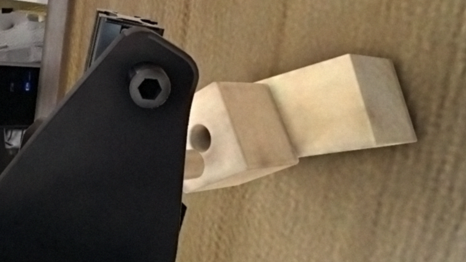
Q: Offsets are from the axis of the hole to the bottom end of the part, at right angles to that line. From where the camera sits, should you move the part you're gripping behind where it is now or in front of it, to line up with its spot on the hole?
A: Behind
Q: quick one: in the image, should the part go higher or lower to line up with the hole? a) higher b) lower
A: a
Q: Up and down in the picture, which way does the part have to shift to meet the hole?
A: Up
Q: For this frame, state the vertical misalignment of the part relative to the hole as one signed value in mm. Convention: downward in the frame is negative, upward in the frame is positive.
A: -8 mm
